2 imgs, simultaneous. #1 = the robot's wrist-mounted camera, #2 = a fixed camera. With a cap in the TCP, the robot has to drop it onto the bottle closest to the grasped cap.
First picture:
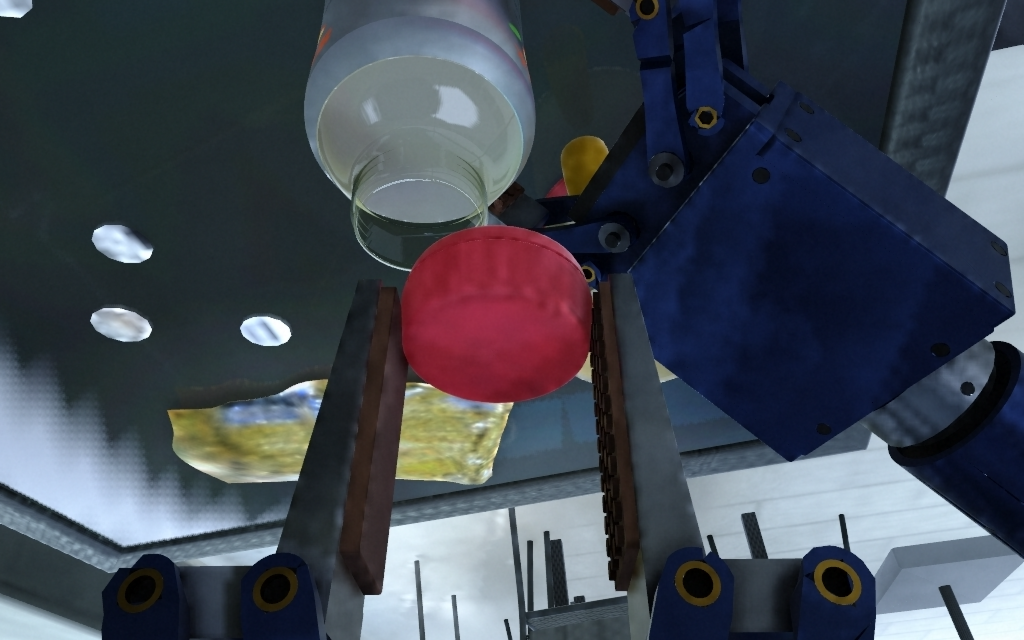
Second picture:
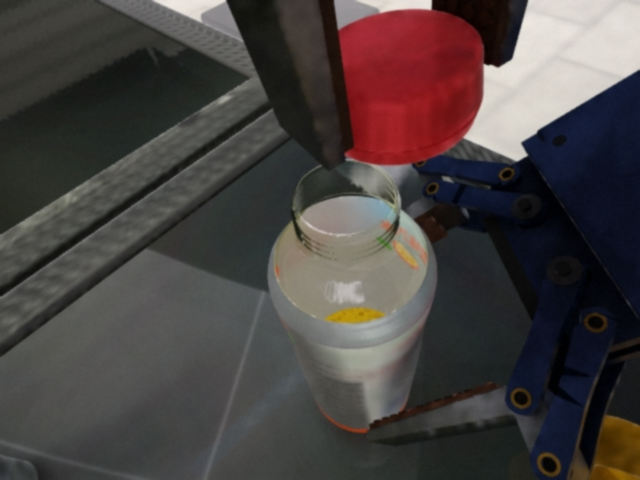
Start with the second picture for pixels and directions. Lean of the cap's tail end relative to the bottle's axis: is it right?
No
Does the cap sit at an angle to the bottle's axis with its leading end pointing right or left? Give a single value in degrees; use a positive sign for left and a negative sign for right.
-4
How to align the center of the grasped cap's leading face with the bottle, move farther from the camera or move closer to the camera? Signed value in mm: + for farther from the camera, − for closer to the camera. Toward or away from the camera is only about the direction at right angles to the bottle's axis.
-9
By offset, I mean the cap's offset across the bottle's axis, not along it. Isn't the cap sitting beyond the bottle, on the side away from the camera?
Yes
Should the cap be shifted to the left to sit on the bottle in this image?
Yes
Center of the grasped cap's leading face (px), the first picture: (497, 287)
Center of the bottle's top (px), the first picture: (419, 228)
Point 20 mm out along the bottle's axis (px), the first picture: (418, 294)
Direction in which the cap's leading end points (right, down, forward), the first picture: [0.00, -0.76, 0.65]
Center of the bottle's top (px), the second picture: (344, 195)
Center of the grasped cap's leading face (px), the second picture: (396, 116)
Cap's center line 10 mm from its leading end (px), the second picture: (394, 81)
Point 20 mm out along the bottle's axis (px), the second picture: (339, 138)
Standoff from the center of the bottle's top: 18 mm
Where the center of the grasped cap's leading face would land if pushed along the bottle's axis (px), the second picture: (393, 170)
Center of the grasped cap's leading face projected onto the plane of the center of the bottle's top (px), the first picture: (493, 226)
